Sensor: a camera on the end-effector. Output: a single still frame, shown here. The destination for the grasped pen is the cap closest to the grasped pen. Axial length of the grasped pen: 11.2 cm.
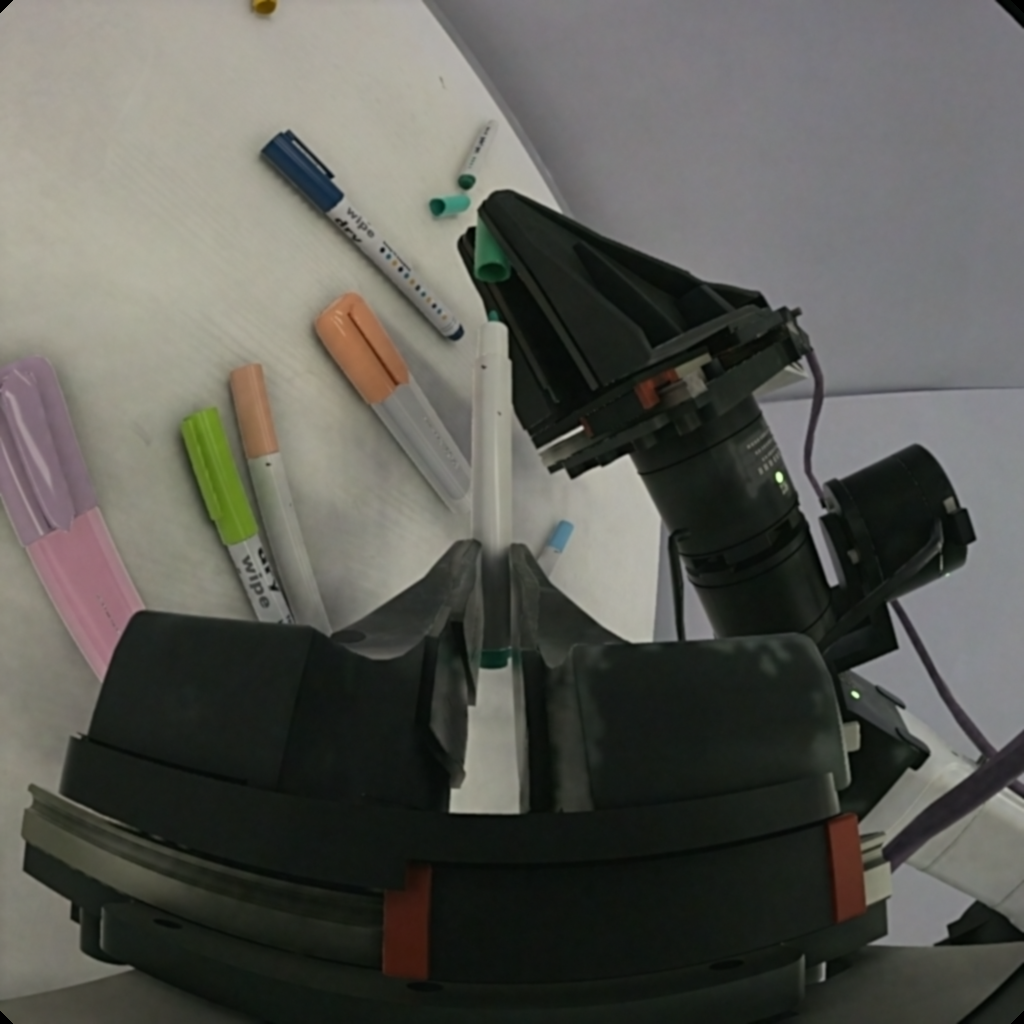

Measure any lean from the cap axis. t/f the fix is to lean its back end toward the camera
true

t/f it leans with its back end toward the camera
false

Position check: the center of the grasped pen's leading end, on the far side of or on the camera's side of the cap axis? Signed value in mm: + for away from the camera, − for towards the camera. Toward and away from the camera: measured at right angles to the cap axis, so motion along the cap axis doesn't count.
+3.3

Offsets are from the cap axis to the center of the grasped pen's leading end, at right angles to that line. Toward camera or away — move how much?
3.3 mm toward the camera.

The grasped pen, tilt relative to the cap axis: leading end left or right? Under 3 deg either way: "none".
none
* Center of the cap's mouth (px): (492, 272)
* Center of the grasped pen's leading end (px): (493, 311)
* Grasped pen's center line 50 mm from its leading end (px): (491, 458)
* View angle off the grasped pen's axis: 60 deg
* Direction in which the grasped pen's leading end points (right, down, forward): [0.00, -0.99, 0.11]

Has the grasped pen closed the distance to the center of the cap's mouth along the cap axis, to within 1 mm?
No
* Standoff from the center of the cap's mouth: 14.3 mm
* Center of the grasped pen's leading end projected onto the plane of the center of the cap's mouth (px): (493, 278)
